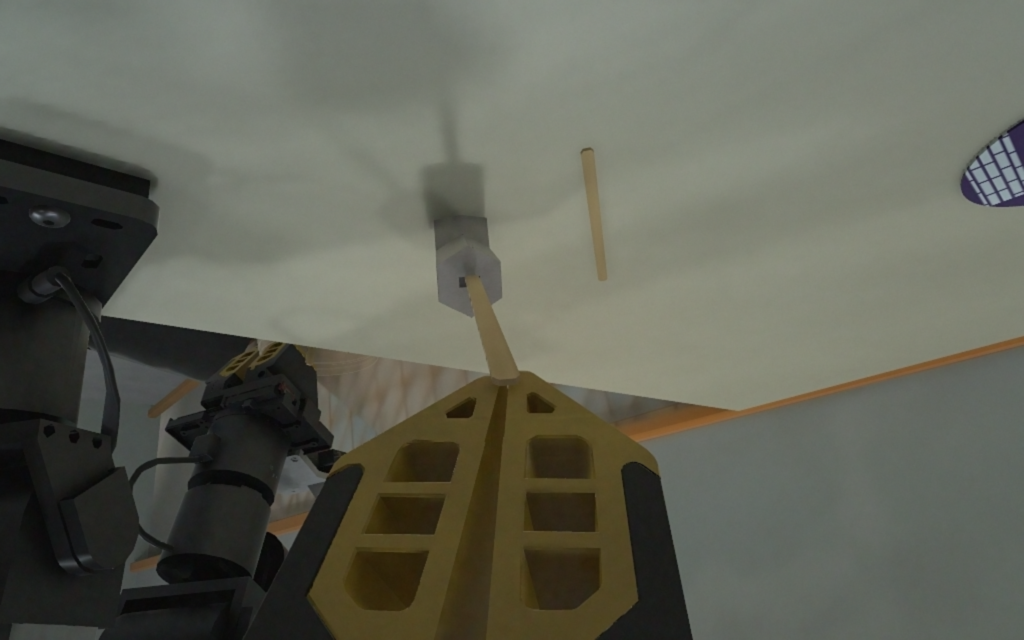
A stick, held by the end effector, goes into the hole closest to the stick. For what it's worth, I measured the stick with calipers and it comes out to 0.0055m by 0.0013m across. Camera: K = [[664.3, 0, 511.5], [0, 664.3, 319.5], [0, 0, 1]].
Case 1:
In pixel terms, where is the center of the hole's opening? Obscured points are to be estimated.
(469, 281)
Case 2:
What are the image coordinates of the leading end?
(471, 277)
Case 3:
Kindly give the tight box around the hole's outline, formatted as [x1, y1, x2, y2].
[458, 276, 480, 287]
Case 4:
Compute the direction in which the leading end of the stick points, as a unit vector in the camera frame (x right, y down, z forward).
[-0.11, -0.21, 0.97]
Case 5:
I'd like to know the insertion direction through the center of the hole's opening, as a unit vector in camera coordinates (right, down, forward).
[-0.11, -0.20, 0.97]
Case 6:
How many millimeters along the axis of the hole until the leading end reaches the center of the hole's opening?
Unclear when looking along the axis: probably 0 to 9 mm. A side view would settle it.
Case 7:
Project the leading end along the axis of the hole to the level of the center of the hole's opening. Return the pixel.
(471, 276)
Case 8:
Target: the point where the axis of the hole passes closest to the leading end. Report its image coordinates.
(469, 282)
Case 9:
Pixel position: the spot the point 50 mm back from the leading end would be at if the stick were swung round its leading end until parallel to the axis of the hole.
(480, 299)
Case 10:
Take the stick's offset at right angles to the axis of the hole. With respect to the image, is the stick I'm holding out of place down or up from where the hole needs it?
up
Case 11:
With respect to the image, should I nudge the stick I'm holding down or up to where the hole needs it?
down
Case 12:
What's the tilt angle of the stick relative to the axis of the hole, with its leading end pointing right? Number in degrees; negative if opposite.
0
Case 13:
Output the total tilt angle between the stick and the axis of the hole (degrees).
0°
